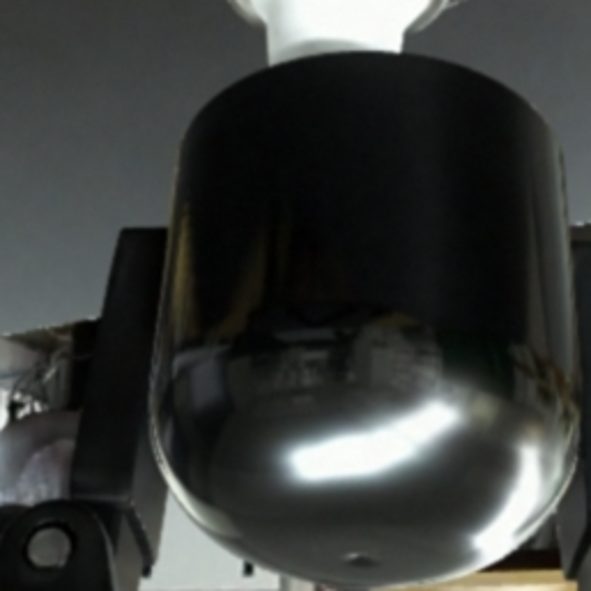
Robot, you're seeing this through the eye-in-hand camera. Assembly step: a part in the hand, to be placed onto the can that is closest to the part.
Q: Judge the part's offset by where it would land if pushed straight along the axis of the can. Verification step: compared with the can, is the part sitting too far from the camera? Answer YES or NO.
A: YES
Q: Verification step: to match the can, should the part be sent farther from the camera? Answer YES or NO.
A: NO
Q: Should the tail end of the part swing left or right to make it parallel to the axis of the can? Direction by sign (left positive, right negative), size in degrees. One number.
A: +0.1
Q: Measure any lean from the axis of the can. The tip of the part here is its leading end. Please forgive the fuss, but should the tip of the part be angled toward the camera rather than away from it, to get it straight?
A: Yes
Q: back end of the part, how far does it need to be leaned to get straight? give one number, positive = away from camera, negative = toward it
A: +11.6°
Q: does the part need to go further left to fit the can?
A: yes
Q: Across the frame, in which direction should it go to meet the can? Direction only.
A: left
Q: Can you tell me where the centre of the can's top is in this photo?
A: (332,72)
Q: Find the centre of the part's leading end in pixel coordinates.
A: (368,182)
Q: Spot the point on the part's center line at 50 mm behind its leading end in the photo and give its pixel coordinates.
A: (361,539)
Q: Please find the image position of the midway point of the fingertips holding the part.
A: (365,254)
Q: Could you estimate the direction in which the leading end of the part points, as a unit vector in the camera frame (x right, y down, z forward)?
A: [0.05, -0.80, 0.60]
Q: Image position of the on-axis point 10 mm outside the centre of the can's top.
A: (330,138)
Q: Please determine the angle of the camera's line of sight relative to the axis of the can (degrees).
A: 58.9°
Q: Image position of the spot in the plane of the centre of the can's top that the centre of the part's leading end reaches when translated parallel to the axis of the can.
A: (369,112)
